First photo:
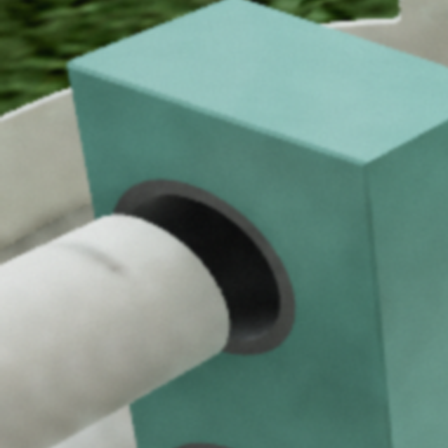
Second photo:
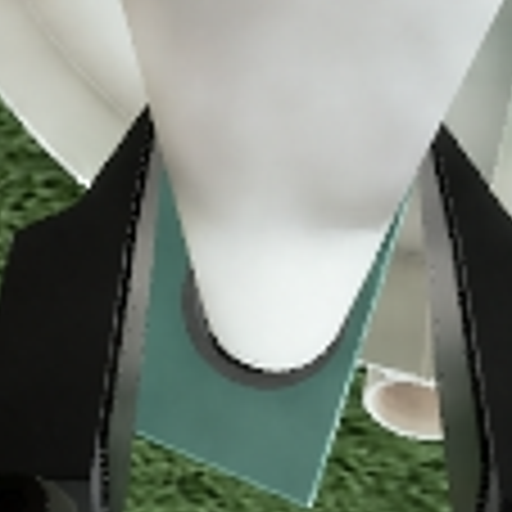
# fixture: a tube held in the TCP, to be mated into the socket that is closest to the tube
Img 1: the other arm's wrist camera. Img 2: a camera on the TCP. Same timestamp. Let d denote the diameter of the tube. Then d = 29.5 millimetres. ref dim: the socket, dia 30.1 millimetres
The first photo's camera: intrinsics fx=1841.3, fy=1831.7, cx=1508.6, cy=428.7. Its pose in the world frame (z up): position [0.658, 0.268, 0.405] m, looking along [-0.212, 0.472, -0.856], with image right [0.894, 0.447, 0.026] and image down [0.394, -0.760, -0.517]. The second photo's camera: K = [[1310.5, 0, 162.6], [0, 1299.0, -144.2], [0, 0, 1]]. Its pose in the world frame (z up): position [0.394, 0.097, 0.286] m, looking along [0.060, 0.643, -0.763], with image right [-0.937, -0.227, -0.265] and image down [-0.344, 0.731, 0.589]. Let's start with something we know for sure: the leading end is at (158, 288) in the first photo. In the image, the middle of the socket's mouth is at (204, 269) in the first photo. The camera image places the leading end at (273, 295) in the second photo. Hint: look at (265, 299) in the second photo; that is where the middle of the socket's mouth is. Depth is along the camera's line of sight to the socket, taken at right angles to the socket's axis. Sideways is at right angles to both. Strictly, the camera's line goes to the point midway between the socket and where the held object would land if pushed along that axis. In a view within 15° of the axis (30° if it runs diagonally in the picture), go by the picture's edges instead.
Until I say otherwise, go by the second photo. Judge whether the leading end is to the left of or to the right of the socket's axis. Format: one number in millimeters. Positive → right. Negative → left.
2.2
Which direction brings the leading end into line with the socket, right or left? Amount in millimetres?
left, 2.2 mm
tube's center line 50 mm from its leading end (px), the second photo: (277, 255)
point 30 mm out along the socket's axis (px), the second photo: (257, 279)
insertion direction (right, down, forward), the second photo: [0.12, 0.44, 0.89]
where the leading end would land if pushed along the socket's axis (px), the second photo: (275, 300)
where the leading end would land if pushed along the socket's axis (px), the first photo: (193, 268)
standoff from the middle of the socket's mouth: 8.2 mm
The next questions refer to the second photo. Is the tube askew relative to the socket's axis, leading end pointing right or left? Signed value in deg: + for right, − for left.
-3.2
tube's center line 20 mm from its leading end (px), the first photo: (60, 338)
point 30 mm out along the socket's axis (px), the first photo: (67, 344)
